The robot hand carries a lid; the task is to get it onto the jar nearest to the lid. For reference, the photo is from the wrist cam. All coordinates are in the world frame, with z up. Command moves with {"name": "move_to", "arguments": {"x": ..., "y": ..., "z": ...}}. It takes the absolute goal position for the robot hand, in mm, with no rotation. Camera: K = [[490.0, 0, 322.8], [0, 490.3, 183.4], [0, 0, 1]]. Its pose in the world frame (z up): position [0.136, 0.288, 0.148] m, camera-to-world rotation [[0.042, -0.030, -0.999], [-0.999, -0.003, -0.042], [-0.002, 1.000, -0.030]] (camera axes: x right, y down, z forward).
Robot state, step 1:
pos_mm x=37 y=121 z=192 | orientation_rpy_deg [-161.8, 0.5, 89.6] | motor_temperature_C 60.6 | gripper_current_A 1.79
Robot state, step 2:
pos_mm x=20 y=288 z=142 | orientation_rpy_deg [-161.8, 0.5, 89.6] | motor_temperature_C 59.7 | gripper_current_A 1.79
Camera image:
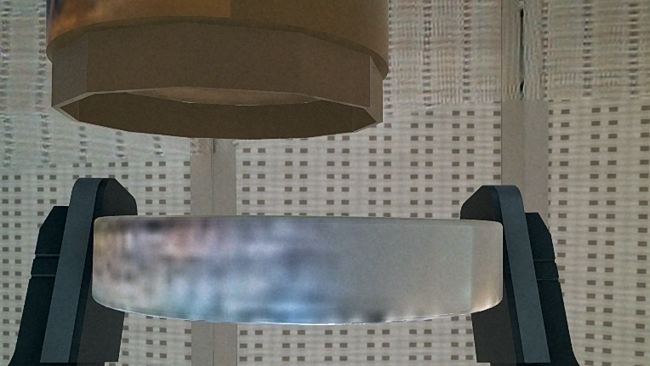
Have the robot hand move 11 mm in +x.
{"name": "move_to", "arguments": {"x": 31, "y": 288, "z": 142}}

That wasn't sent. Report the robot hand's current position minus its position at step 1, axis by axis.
x=-17 y=167 z=-50

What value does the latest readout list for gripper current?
1.79 A
